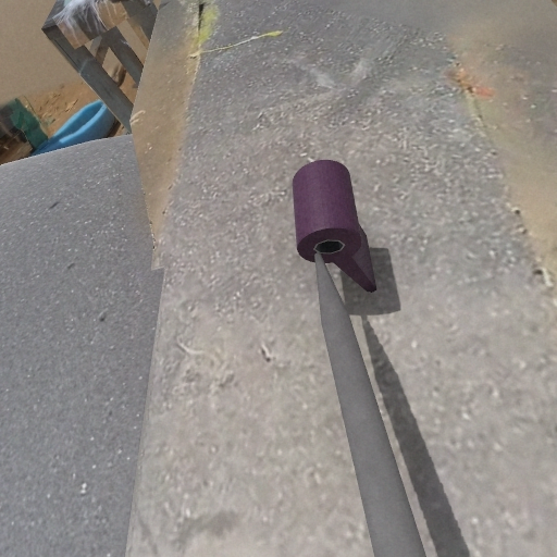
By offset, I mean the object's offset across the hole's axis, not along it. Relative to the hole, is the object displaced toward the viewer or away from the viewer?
Away from the viewer
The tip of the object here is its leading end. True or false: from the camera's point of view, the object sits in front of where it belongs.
False
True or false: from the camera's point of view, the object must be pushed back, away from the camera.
False
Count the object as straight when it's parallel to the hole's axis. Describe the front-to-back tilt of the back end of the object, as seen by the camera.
Leaning toward the camera
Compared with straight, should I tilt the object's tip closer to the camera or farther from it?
Closer to the camera.
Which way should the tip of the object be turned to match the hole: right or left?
Right
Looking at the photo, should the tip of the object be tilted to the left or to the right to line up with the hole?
To the right.
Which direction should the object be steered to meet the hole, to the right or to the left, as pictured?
It should be steered to the right.
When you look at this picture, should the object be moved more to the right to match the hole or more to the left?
right
